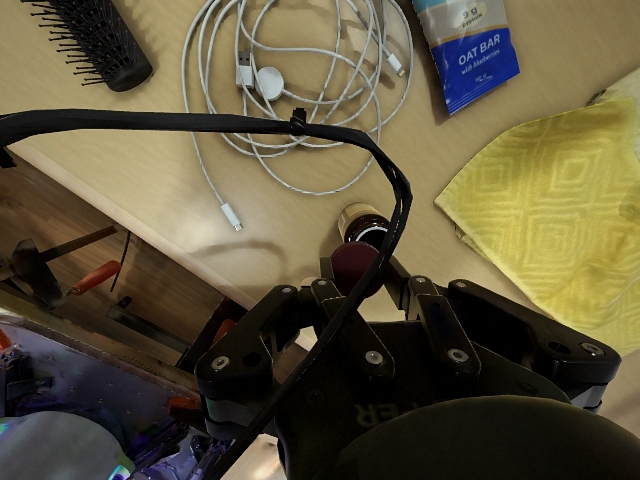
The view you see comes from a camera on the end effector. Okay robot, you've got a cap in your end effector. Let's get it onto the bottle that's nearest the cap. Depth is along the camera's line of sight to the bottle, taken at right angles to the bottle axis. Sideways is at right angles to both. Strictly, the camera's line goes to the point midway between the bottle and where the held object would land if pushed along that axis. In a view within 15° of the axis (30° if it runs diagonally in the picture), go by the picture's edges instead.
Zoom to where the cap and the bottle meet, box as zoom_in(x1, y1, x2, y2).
zoom_in(270, 190, 420, 340)
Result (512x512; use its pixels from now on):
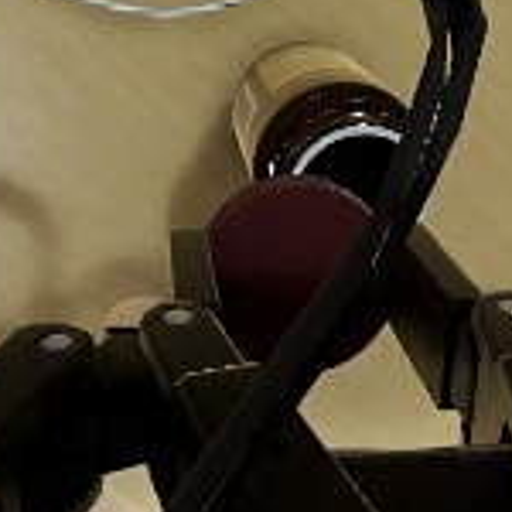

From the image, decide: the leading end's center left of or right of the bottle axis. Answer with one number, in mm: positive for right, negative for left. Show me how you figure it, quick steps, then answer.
Leading end at [291, 267], bottle at [360, 196]
Gap along the axis ≈ 24.9 mm
Pushed straight on, it lands at [275, 222]
Its miss has a component of 87.4 px left
Scale that way ≈ 4.15 px/mm
Offset = 87.4 / 4.15 = 21.1 mm
Final answer: -21.1

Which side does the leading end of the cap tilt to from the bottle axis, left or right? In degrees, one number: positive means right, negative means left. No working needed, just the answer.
-4
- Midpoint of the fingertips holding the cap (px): [291, 265]
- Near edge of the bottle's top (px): [329, 134]
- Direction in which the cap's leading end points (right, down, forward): [-0.03, -0.21, 0.98]
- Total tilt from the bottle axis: 7°
